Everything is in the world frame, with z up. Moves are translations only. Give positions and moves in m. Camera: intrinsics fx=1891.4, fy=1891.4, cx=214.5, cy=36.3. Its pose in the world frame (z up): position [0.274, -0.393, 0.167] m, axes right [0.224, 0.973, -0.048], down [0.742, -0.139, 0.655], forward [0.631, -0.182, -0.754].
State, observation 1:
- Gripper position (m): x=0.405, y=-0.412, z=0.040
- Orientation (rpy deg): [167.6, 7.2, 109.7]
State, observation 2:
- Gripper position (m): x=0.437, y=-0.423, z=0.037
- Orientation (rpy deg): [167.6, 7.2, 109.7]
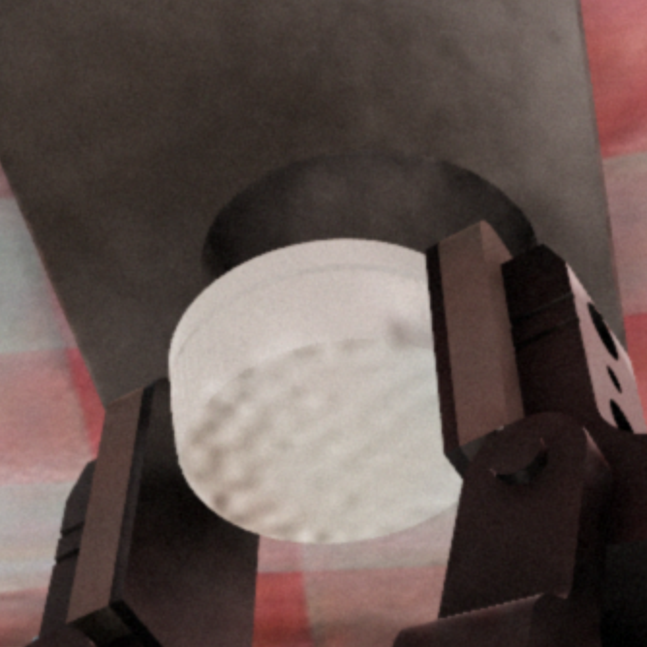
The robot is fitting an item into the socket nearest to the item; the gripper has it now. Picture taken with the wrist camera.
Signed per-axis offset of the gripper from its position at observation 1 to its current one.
x=0.032, y=-0.011, z=-0.003
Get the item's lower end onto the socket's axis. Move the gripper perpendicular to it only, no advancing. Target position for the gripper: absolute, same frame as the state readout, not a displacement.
x=0.441, y=-0.419, z=0.037
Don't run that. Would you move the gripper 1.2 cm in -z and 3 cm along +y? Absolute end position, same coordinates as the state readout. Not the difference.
x=0.437, y=-0.393, z=0.025
